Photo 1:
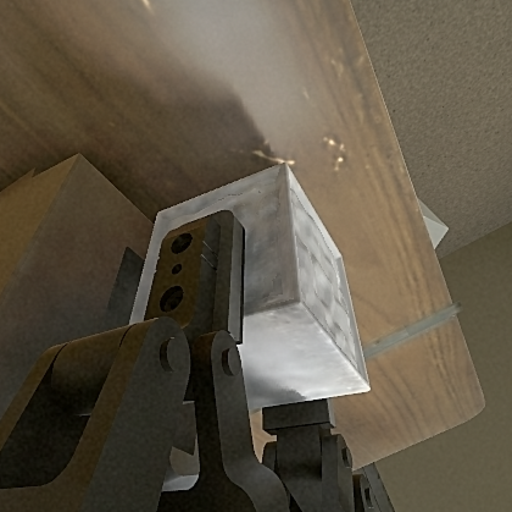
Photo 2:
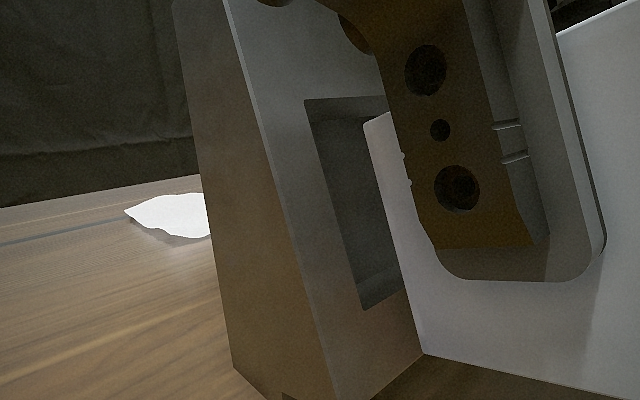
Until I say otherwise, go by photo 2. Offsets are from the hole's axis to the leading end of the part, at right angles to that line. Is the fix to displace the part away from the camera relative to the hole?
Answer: No
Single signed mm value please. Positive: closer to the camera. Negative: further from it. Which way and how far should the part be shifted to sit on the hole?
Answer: 3.0
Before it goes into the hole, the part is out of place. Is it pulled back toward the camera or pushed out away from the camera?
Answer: Pushed out
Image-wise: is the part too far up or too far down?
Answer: Too far down
